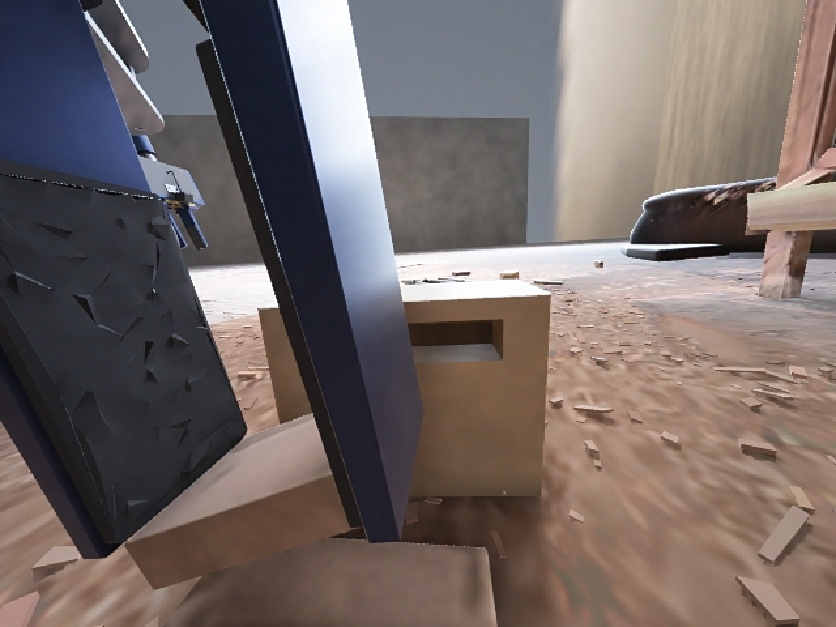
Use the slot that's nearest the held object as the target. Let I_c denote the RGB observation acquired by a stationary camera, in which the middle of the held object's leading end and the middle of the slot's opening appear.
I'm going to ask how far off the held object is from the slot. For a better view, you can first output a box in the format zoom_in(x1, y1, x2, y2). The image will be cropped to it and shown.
zoom_in(160, 107, 680, 627)
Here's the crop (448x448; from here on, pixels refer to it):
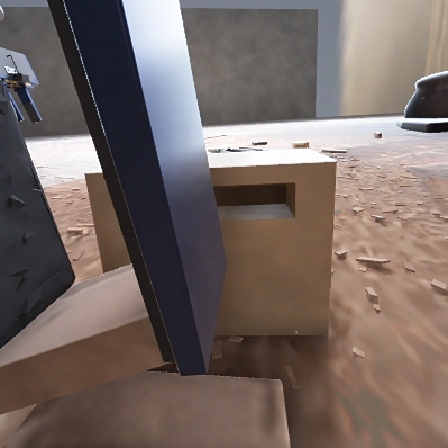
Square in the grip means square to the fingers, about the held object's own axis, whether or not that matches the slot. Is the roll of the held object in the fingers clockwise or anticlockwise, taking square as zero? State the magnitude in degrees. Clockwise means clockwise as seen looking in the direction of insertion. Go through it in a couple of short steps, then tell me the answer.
Across its leading end, its midline runs from (130, 262) to (145, 290)
Square in the fingers, that would run from (133, 261) to (142, 291)
So it's rolled about 10° anticlockwise
=> 10° anticlockwise
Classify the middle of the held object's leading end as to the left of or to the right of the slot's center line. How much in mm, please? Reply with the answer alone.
19.7 mm left
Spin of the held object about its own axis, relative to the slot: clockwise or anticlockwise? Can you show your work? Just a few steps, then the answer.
Across its leading end, its midline runs from (130, 262) to (145, 290)
Matched to the slot, that would run from (136, 261) to (139, 291)
So it's rolled about 20° anticlockwise
=> Anticlockwise
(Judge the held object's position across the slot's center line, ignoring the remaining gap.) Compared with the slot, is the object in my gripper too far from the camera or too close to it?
It's too far from the camera.
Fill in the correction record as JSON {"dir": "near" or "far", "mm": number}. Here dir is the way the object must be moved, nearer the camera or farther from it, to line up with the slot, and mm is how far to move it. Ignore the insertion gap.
{"dir": "near", "mm": 17.5}
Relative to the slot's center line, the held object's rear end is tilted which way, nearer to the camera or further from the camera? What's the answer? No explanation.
Nearer
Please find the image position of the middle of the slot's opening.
(237, 203)
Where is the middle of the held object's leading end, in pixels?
(138, 276)
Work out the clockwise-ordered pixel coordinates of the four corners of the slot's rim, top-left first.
(179, 187), (295, 182), (295, 218), (183, 222)
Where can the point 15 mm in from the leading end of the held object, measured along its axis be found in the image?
(105, 323)
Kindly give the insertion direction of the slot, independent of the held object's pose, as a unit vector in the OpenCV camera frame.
[0.05, -0.23, 0.97]
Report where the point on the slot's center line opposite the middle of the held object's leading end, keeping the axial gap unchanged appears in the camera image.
(238, 240)
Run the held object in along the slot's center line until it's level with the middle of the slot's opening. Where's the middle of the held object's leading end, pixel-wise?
(166, 230)
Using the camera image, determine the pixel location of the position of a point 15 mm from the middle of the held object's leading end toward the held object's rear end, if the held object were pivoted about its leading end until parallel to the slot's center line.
(107, 327)
